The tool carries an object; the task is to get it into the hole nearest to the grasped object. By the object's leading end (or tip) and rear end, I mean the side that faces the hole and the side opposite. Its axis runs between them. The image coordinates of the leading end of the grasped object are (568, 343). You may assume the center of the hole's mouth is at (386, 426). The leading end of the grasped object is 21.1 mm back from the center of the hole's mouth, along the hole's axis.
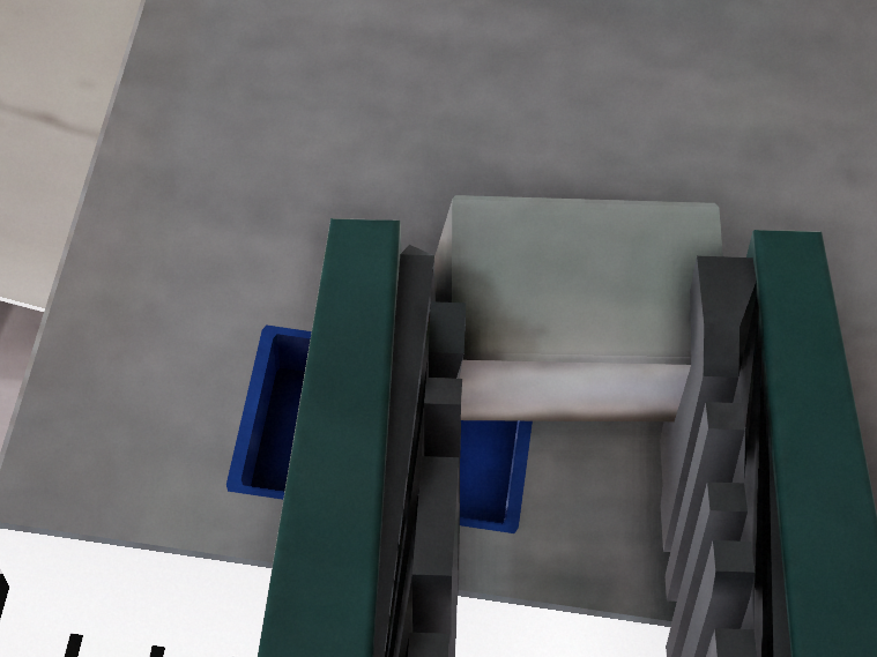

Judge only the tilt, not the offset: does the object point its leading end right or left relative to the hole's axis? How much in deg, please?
Right, 0.7°

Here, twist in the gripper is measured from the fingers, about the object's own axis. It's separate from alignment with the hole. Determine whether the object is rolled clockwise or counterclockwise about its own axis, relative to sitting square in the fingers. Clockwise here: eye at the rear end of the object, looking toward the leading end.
Counterclockwise

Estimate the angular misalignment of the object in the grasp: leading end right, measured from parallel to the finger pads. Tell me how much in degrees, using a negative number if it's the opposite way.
-1.5

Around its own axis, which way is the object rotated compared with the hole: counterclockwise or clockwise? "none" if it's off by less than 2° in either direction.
Counterclockwise

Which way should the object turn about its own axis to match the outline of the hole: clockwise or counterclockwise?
Clockwise

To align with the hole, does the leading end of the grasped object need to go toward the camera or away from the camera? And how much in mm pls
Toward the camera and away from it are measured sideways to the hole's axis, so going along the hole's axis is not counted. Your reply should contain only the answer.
Away, 1.5 mm

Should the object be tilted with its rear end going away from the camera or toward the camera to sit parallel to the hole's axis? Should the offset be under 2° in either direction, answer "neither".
Away

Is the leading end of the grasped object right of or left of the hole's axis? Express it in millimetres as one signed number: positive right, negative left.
11.9

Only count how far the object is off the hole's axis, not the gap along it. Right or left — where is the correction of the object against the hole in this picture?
Left

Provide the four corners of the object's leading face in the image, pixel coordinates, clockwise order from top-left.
(430, 265), (700, 269), (712, 423), (428, 421)

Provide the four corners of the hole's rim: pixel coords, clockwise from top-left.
(274, 333), (526, 370), (505, 524), (239, 484)

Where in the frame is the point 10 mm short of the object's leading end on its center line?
(582, 277)

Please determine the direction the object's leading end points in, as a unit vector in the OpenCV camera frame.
[-0.07, 0.50, 0.86]

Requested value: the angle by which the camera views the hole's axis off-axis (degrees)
23.1°

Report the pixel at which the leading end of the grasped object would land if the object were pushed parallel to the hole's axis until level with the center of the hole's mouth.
(540, 465)

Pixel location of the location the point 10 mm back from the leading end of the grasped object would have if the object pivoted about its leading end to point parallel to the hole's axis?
(585, 270)
